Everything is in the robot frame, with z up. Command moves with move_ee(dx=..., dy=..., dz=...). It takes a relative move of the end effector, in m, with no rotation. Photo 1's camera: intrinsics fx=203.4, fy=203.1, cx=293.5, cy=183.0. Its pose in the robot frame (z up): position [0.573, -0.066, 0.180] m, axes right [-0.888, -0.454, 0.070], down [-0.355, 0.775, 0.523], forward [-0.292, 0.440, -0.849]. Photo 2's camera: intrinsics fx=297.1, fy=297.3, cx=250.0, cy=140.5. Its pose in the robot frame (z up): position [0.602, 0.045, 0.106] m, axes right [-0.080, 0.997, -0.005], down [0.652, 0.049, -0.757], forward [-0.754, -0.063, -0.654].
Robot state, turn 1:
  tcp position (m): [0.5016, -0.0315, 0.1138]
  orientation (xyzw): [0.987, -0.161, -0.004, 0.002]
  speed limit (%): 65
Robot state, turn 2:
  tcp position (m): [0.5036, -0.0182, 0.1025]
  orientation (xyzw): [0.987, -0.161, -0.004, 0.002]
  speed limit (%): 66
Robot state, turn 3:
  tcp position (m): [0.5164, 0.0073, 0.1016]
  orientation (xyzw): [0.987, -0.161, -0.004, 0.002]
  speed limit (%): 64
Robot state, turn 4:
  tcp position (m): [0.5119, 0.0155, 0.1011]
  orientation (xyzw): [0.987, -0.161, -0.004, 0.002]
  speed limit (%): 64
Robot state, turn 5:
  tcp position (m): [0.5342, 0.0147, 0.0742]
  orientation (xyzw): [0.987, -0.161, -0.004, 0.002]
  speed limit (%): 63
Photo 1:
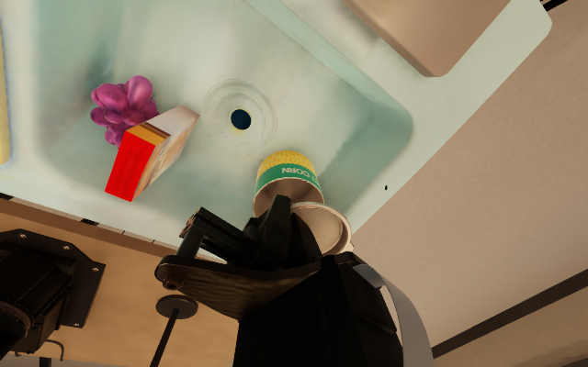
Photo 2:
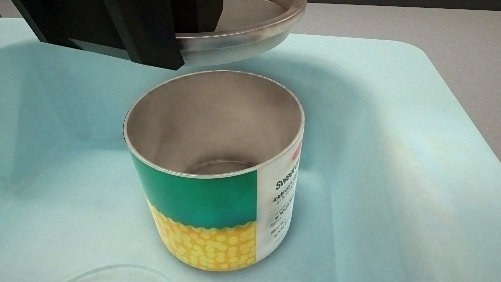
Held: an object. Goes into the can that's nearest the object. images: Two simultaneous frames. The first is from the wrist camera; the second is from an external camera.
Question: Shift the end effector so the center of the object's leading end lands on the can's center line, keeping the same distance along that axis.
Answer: move_ee(dx=0.0107, dy=0.0035, dz=0.0000)

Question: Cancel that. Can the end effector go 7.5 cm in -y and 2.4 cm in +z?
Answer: move_ee(dx=0.0000, dy=-0.0750, dz=0.0240)
